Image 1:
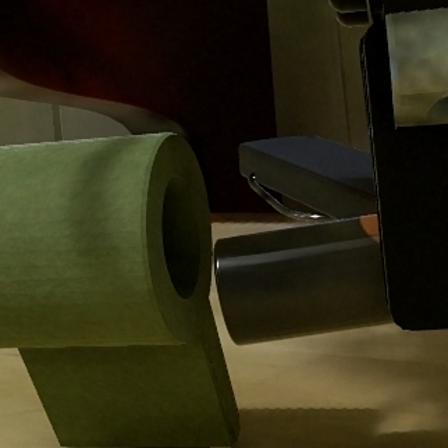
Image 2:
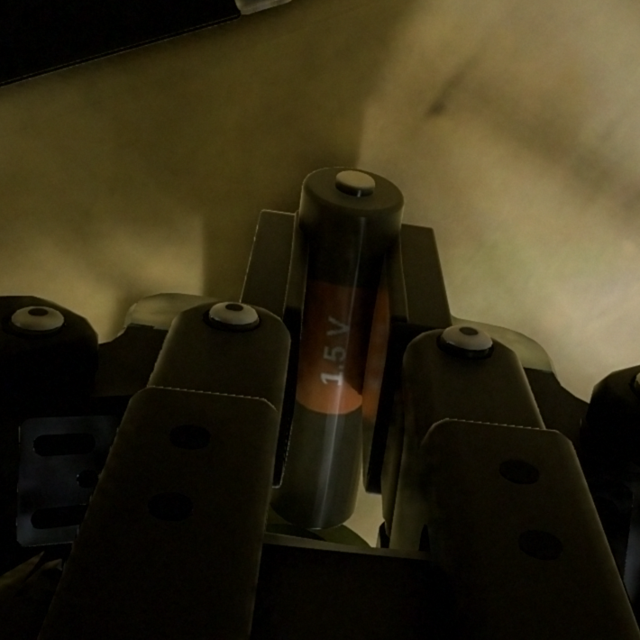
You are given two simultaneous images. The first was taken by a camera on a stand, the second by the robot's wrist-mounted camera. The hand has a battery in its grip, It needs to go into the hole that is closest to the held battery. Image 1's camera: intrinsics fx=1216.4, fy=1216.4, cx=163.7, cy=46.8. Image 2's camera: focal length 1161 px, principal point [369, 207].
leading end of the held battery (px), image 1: [220, 293]
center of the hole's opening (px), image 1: [181, 236]
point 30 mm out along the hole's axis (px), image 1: [407, 224]
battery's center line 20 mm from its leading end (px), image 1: [370, 266]
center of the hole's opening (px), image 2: [296, 560]
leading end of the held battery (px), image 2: [310, 501]
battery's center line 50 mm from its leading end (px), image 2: [364, 189]
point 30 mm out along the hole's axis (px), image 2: [361, 373]
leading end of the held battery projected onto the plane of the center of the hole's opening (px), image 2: [300, 529]
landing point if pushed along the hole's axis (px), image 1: [186, 294]
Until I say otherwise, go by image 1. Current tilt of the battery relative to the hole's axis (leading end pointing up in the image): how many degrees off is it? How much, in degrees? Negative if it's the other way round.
-8
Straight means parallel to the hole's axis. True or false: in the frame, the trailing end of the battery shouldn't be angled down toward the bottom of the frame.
False
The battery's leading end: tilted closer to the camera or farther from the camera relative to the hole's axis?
closer
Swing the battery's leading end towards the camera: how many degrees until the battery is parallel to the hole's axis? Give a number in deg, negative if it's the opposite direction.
-8
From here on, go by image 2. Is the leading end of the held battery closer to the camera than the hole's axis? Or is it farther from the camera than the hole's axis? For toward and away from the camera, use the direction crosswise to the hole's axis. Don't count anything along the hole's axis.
farther
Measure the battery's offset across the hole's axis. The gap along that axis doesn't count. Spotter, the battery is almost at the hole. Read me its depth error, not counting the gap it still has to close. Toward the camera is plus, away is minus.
-7.7 mm
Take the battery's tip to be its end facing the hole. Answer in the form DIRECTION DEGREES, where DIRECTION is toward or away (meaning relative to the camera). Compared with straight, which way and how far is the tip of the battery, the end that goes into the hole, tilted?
away 8
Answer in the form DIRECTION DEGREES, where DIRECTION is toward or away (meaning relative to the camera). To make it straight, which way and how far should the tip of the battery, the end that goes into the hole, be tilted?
toward 8
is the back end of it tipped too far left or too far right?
left
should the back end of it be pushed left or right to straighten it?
right
